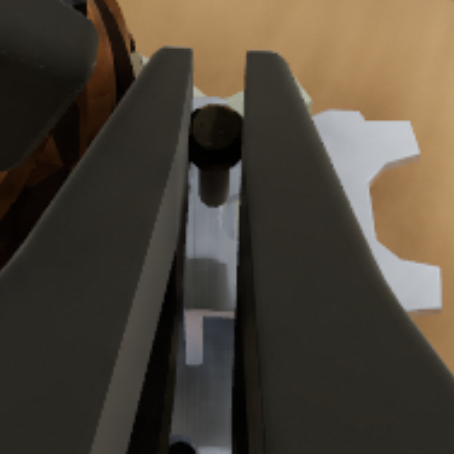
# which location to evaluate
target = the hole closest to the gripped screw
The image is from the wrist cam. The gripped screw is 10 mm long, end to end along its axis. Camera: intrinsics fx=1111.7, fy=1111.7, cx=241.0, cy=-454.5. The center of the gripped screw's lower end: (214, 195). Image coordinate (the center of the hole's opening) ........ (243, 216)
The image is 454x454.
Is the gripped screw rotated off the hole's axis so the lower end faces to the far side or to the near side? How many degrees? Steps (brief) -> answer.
Lower end at (214, 195)
10 mm back along its center line: (215, 126)
If it were straight, that would be at (213, 138)
The difference has a component of 11.8 px to the far side
At about 12.05 px/mm, that's 11.8 / 12.05 = 1.0 mm
Its back end leans asin(1.0 / 10) = 6° that way, so its lower end points to the near side
=> near side, 6 degrees
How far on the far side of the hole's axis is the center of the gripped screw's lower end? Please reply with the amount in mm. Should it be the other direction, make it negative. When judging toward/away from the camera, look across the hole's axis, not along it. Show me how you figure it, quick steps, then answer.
Lower end at (214, 195), hole at (243, 216)
Gap along the axis ≈ 7.7 mm
Pushed straight in, it lands at (214, 234)
Its miss has a component of 17.9 px to the near side
Scale that way ≈ 11.56 px/mm
Offset = 17.9 / 11.56 = 1.5 mm
=> -1.5
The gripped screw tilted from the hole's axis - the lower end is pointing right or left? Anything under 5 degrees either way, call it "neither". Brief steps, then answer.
Lower end at (214, 195)
10 mm back along its center line: (215, 126)
If it were straight, that would be at (213, 138)
The difference has a component of 1.9 px right
At about 11.93 px/mm, that's 1.9 / 11.93 = 0.2 mm
Its back end leans asin(0.2 / 10) = 1° that way, so its lower end points left
=> neither
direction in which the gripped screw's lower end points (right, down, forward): [-0.02, 0.87, 0.50]
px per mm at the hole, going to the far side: 11.4
